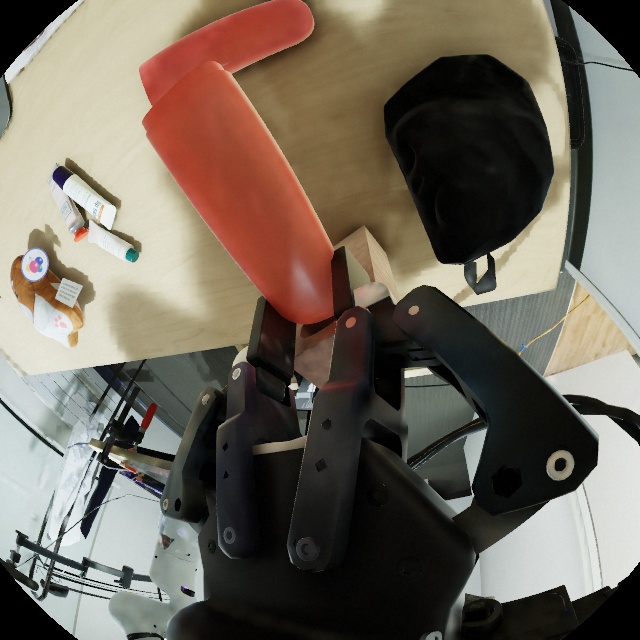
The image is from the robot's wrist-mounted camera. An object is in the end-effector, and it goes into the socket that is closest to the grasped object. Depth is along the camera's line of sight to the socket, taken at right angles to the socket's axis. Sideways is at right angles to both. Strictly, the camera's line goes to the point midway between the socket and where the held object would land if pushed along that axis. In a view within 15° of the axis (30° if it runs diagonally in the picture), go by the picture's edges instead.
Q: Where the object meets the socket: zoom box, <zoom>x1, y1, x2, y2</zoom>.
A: <zoom>50, 10, 390, 350</zoom>
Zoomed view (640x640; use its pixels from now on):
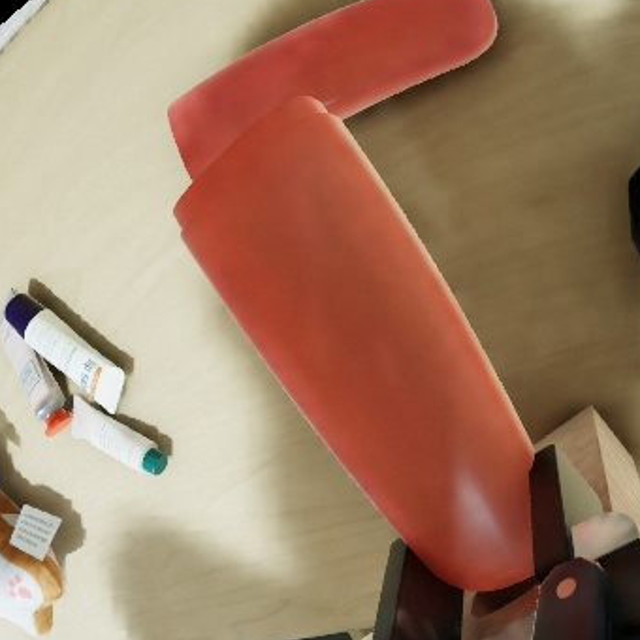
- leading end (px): (518, 575)
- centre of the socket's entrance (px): (521, 574)
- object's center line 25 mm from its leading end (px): (466, 494)
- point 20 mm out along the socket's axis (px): (468, 523)
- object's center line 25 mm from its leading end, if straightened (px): (448, 507)
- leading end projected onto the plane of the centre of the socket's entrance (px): (524, 580)

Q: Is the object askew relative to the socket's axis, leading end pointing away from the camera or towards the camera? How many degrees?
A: 2° away

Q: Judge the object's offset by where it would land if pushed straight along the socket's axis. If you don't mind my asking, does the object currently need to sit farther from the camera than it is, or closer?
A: farther

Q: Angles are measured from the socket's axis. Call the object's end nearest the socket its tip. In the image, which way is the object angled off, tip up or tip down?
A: Tip down

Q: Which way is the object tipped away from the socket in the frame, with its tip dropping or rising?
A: dropping
